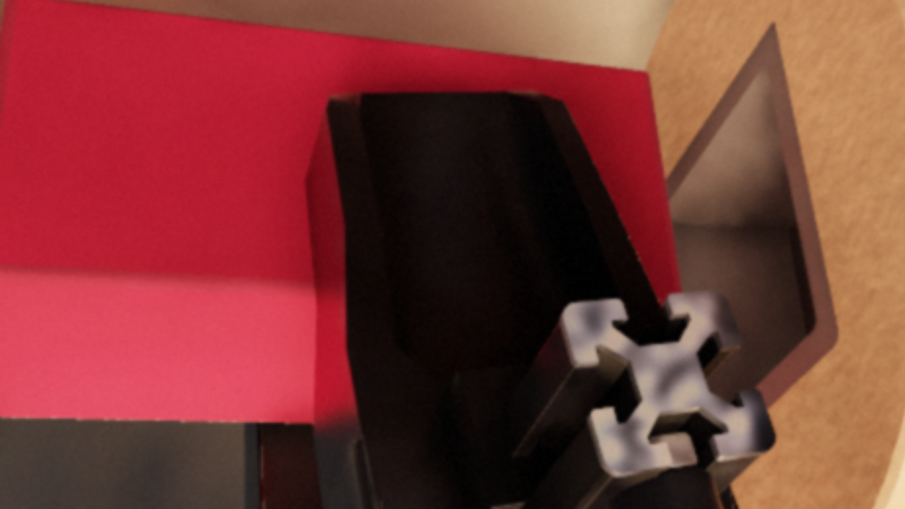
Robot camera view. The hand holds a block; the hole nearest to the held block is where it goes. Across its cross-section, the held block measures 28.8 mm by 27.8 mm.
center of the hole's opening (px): [725, 265]
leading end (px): [620, 256]
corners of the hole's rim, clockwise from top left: [765, 62], [817, 325], [688, 454], [656, 219]
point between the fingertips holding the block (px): [371, 211]
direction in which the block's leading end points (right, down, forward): [0.93, 0.07, 0.36]
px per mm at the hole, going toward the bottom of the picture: 9.7
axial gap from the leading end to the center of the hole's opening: 9 mm
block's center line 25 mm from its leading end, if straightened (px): [385, 235]
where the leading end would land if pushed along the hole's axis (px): [697, 263]
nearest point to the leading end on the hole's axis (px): [645, 258]
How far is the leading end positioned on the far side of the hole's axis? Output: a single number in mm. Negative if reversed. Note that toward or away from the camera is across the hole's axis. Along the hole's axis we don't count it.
7
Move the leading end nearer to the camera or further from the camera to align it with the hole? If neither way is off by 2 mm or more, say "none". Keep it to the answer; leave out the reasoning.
nearer
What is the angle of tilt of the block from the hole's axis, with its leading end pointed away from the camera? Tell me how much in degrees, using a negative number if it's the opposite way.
1
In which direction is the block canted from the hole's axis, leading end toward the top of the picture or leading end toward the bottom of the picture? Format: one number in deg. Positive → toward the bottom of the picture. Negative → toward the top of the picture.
-1
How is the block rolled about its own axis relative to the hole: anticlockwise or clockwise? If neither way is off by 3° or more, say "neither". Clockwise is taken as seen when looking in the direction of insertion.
neither
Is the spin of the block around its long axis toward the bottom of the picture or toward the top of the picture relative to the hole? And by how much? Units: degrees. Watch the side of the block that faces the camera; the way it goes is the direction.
0°
